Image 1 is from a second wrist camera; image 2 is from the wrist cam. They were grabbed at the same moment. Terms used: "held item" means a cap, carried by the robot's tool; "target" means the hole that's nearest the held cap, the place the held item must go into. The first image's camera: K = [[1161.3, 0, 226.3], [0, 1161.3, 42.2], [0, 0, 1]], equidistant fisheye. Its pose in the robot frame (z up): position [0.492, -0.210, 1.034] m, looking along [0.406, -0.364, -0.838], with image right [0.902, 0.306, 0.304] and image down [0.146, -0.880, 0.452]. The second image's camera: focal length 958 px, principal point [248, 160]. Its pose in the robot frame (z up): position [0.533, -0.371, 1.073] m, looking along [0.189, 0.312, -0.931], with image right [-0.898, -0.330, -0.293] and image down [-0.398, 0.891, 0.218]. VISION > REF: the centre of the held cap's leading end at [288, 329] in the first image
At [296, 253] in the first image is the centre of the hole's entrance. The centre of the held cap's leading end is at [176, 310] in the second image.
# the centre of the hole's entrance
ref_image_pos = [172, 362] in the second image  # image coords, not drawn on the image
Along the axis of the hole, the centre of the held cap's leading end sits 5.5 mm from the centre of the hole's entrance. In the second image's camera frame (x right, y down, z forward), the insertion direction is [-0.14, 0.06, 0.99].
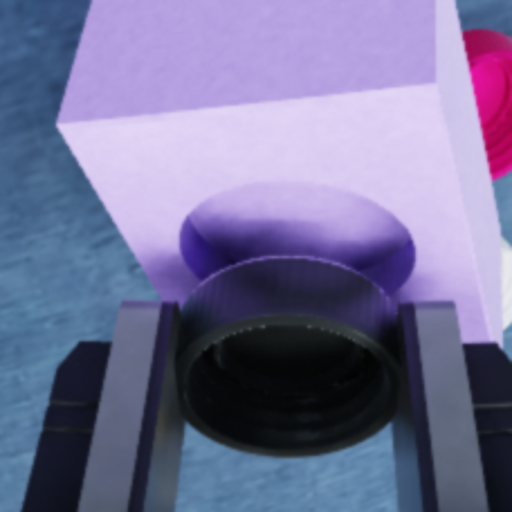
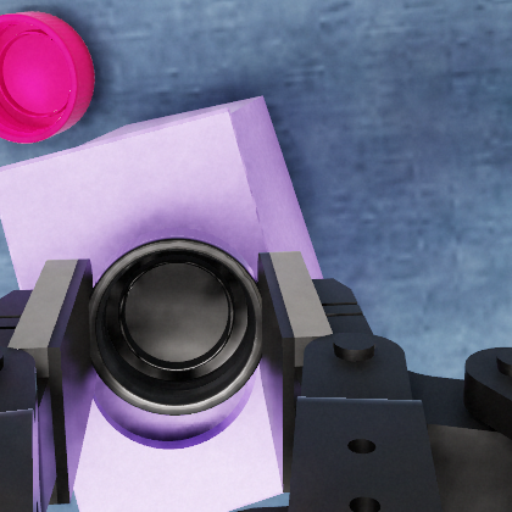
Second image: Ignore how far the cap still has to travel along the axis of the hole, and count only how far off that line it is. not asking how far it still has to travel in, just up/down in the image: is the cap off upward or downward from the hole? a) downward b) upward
b

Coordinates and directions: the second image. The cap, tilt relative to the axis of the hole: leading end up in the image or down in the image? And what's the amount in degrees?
up, 11°

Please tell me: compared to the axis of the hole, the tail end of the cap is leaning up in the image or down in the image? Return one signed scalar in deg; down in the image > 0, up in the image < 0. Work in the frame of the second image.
11
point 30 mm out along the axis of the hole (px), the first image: [273, 473]
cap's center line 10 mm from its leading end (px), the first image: [287, 389]
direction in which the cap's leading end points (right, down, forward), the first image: [0.05, -0.57, 0.82]
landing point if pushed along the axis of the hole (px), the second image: [174, 307]
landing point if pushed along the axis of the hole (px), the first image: [292, 293]

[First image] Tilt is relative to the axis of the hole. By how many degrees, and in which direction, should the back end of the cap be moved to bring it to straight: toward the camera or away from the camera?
11°, away from the camera

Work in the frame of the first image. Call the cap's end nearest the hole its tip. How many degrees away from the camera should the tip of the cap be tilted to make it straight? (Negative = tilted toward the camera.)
-11°
